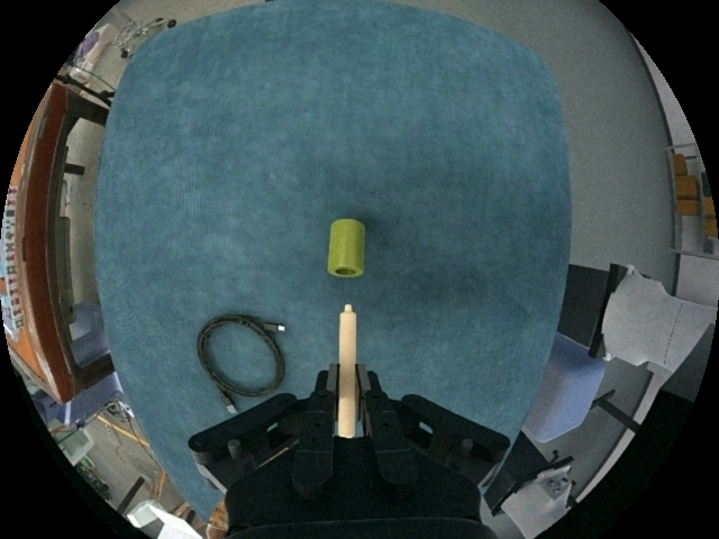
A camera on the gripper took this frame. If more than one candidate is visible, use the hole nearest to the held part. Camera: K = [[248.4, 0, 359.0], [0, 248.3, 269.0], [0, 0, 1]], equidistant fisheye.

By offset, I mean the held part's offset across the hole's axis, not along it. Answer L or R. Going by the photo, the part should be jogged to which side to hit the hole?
L
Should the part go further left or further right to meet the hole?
left
